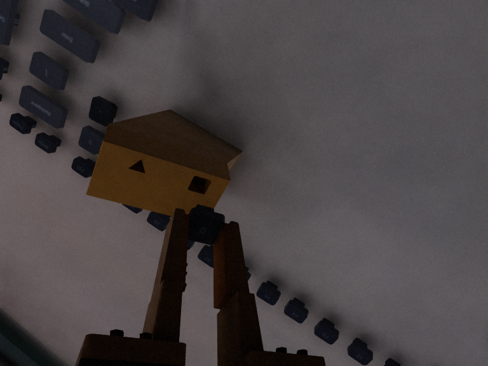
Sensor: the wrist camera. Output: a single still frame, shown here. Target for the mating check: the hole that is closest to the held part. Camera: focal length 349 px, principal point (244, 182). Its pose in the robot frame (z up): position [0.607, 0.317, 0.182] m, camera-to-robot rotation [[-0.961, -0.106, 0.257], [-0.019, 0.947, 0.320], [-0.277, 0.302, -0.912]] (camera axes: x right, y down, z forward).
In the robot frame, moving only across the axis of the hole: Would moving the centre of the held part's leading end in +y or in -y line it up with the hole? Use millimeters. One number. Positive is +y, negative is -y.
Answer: -0.5
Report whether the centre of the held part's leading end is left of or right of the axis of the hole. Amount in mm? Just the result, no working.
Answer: 0.3 mm right
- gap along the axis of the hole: 20.3 mm
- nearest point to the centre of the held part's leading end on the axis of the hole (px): (201, 212)
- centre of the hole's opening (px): (199, 185)
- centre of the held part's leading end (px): (202, 213)
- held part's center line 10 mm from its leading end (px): (203, 227)
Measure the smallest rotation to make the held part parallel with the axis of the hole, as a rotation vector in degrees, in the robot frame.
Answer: [-2, -1, -1]
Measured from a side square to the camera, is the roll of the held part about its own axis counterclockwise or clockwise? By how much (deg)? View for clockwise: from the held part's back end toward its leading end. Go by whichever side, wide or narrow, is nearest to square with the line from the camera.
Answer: 25° clockwise
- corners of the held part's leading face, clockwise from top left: (197, 203), (214, 208), (207, 221), (190, 217)
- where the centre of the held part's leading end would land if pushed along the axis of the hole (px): (200, 186)
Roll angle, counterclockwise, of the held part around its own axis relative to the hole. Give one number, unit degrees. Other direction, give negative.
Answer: +1
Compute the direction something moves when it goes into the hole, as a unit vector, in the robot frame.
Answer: [0.41, -0.33, -0.85]
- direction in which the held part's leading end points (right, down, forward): [-0.14, -0.58, 0.80]
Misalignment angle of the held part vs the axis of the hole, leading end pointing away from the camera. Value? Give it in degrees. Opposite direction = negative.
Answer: +2
